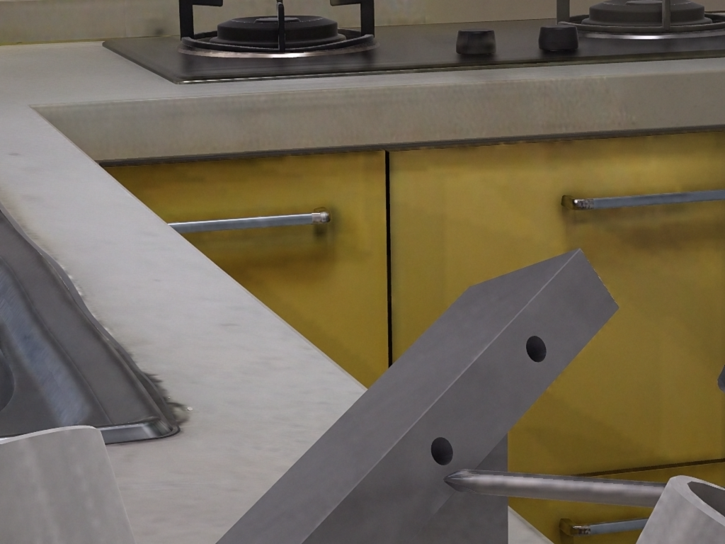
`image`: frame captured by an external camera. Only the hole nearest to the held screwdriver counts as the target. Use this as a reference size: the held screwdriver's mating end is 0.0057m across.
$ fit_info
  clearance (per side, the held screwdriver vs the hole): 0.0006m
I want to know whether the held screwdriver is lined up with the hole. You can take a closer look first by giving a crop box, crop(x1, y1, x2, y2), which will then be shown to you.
crop(410, 380, 570, 540)
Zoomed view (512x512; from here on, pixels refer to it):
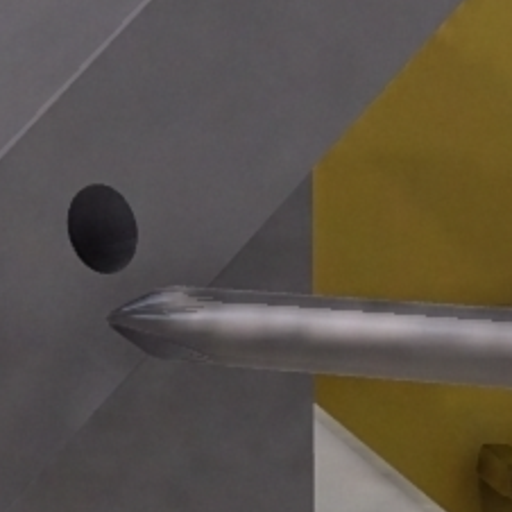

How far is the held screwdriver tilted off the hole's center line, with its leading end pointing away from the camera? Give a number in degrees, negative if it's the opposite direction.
-4

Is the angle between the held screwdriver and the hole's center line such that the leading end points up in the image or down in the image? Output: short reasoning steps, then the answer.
Leading end at (110, 318)
30 mm back along its center line: (409, 340)
If it were straight, that would be at (373, 254)
The difference has a component of 92.2 px down in the image
At about 13.86 px/mm, that's 92.2 / 13.86 = 6.7 mm
Its rear end leans asin(6.7 / 30) = 13° that way, so its leading end points up in the image
So: up

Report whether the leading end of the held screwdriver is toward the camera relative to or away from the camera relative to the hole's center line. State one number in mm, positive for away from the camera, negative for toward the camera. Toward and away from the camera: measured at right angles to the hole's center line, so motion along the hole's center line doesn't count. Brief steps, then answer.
Leading end at (110, 318), hole at (102, 228)
Gap along the axis ≈ 2.7 mm
Pushed straight in, it lands at (88, 324)
Its miss has a component of 37.3 px toward the camera
Scale that way ≈ 9.93 px/mm
Offset = 37.3 / 9.93 = 3.8 mm
So: -3.8

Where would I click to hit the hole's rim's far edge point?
(136, 220)

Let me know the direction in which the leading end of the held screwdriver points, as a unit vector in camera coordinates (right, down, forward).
[-0.70, 0.02, 0.72]

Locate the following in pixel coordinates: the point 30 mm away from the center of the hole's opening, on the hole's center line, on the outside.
(361, 161)
